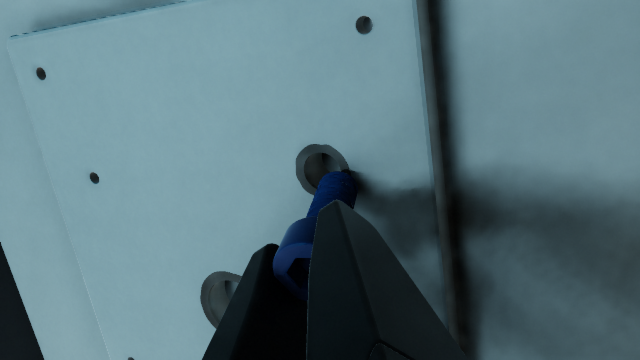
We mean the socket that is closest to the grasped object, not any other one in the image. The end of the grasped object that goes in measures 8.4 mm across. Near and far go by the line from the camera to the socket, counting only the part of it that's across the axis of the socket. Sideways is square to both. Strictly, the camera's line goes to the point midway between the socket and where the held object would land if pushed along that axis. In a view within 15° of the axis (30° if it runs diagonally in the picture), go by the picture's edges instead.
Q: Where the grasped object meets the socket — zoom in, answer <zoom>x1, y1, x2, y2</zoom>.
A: <zoom>280, 120, 420, 260</zoom>
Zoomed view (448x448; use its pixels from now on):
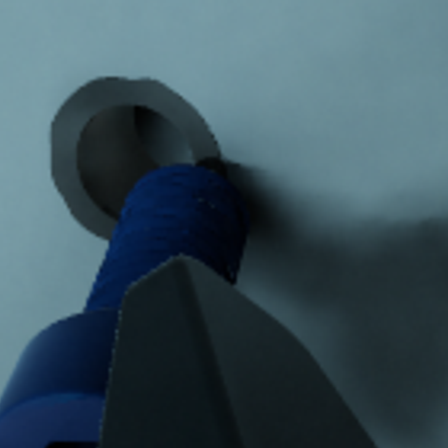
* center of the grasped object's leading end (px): (188, 215)
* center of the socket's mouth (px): (135, 166)
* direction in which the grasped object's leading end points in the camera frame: [0.21, -0.48, 0.85]
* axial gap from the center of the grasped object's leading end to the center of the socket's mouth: 2 mm
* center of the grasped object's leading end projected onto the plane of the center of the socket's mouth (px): (199, 204)

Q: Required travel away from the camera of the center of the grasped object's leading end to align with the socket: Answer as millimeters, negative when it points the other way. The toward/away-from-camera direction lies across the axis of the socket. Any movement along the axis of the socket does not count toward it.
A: 2

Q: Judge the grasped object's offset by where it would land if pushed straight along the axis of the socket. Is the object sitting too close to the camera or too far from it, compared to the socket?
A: Too close

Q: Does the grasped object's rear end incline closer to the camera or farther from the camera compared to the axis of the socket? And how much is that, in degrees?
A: 2° closer

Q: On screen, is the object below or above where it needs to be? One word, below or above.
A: below

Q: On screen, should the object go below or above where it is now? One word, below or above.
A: above
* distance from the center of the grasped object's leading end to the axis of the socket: 5 mm
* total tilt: 14°
